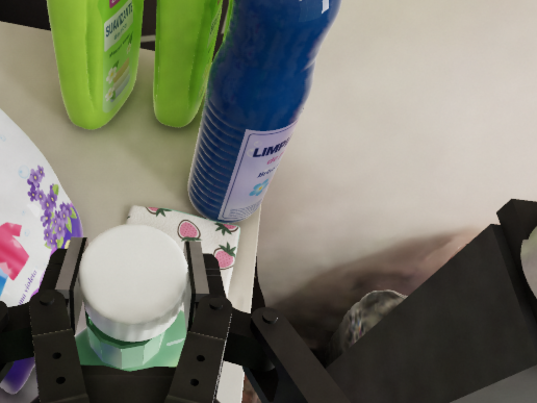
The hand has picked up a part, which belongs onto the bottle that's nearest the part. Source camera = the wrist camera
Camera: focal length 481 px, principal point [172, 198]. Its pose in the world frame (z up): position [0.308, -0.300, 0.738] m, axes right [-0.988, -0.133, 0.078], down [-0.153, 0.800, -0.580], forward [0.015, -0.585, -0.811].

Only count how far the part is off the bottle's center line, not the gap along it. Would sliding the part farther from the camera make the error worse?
Yes
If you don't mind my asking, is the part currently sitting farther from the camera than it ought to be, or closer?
farther
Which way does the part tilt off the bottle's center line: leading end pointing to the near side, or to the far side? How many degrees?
9° to the far side
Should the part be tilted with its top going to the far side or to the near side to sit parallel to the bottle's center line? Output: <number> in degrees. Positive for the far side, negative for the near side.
9
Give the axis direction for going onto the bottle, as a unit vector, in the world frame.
[0.00, 0.00, -1.00]
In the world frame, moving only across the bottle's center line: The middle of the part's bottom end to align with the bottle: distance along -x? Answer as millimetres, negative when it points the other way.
-2.5
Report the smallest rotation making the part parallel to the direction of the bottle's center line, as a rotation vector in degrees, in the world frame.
[9, 2, 0]
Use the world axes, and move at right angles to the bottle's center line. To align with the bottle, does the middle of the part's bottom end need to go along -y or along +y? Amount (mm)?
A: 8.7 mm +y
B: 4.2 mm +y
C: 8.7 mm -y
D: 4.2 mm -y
B
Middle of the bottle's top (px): [126, 307]
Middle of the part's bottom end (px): [133, 294]
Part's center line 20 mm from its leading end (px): [134, 281]
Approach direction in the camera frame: [-0.08, 0.58, 0.81]
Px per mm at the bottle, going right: 2.2
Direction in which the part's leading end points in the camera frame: [-0.08, 0.44, 0.89]
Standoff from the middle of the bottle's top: 5.2 mm
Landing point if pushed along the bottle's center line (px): [133, 299]
